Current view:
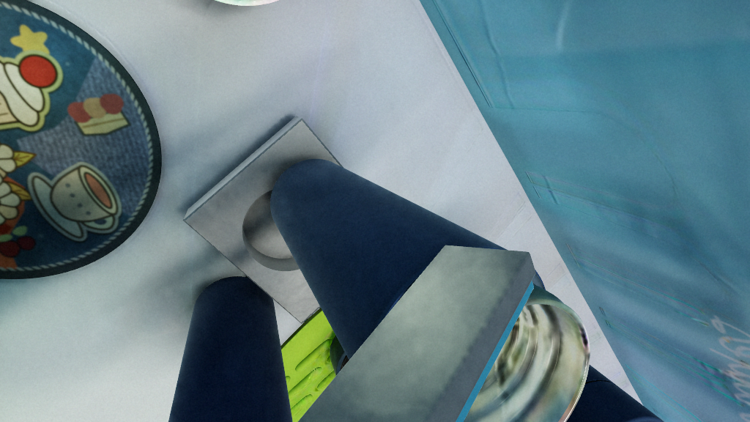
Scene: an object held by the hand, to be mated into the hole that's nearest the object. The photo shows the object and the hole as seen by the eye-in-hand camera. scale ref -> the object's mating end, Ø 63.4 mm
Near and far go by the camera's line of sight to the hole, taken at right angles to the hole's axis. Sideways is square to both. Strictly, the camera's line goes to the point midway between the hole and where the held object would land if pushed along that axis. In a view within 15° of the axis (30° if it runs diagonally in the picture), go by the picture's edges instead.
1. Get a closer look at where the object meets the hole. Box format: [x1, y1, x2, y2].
[130, 30, 460, 360]
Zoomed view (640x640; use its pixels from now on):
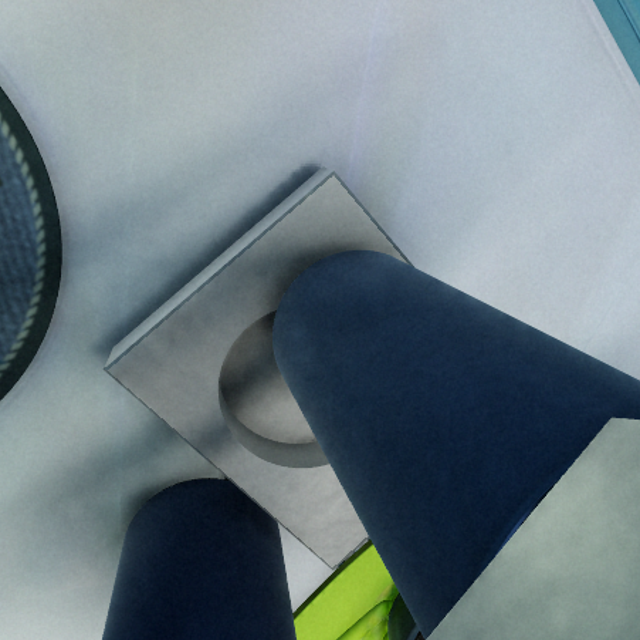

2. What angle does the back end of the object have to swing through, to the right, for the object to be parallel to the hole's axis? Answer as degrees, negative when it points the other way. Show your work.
Leading end at (357, 333)
50 mm back along its center line: (395, 369)
If it were straight, that would be at (384, 372)
The difference has a component of 10.9 px to the right
At about 3.17 px/mm, that's 10.9 / 3.17 = 3.4 mm
Its back end leans asin(3.4 / 50) = 4° that way, so its leading end points to the left
Final answer: -4

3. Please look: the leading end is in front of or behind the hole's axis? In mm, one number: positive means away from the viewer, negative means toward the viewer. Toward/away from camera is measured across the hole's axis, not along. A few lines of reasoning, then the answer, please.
Leading end at (357, 333), hole at (308, 388)
Gap along the axis ≈ 7.3 mm
Pushed straight in, it lands at (354, 328)
Its miss has a component of 33.2 px toward the viewer
Scale that way ≈ 2.48 px/mm
Offset = 33.2 / 2.48 = 13.4 mm
Final answer: -13.4

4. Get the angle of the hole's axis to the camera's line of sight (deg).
19°

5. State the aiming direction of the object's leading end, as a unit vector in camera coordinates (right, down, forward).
[-0.38, -0.25, 0.89]
